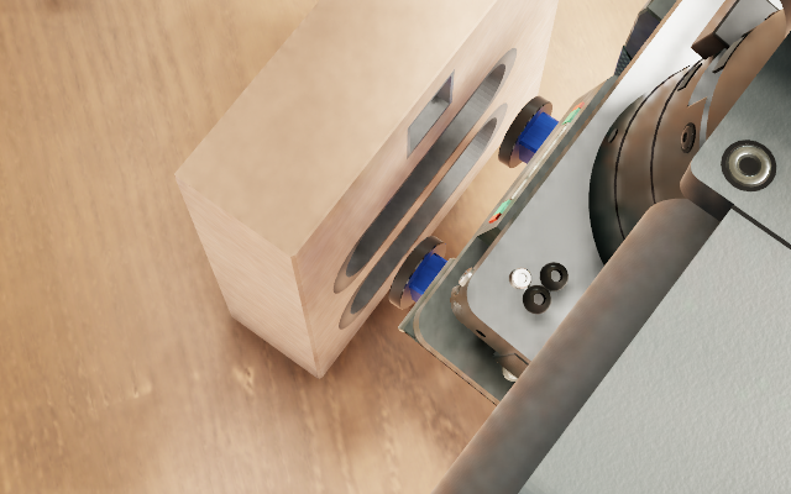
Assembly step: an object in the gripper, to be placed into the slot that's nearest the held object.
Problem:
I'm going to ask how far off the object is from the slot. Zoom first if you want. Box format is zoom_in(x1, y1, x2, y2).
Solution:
zoom_in(290, 0, 640, 350)
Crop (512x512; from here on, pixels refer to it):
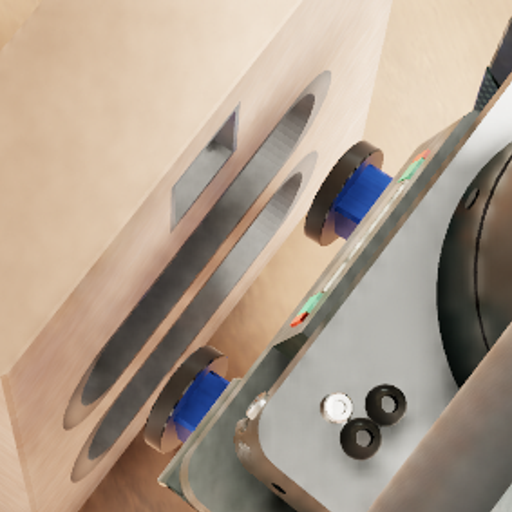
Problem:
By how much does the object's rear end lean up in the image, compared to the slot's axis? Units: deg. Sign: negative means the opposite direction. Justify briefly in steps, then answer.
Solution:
Leading end at [257, 289]
10 mm back along its center line: [300, 316]
If it were straight, that would be at [300, 318]
The difference has a component of 1.2 px up in the image
At about 5.25 px/mm, that's 1.2 / 5.25 = 0.2 mm
Its rear end leans asin(0.2 / 10) = 1° that way, so its leading end points down in the image
=> 1
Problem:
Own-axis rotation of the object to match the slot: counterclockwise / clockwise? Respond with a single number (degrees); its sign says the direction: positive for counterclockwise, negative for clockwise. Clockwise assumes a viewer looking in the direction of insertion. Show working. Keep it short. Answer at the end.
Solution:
Across its leading end, its midline runs from [143, 438] to [367, 146]
Matched to the slot, that would run from [142, 437] to [367, 147]
So it's rolled about 1° counterclockwise
=> -1
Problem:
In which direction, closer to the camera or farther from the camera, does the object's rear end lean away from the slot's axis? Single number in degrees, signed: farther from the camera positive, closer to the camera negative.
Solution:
-5
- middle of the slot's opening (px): [200, 248]
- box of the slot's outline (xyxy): [81, 93, 314, 404]
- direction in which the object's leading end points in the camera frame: [-0.80, -0.53, 0.28]
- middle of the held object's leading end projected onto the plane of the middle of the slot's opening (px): [200, 250]
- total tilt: 5°
